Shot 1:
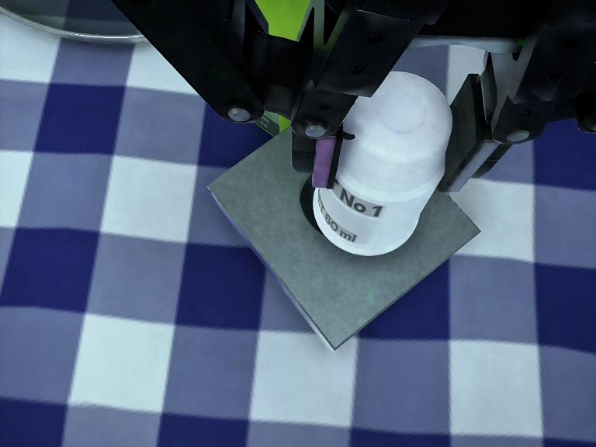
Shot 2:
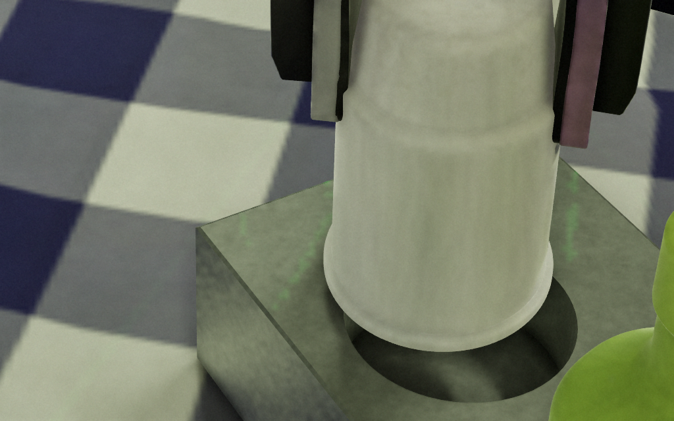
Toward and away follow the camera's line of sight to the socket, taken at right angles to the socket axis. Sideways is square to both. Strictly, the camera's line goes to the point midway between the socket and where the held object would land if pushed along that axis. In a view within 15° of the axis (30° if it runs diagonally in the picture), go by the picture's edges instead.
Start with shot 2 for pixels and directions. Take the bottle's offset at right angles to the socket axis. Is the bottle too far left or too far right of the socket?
left

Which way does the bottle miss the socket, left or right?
left

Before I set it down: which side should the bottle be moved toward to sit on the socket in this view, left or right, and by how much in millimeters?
Right, 5.6 millimeters

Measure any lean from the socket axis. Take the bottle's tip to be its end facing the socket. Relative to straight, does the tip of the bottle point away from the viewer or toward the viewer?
away

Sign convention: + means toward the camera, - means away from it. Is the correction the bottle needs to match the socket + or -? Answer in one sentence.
The correction is +.

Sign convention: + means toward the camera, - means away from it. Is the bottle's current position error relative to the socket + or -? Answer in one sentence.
The error is -.
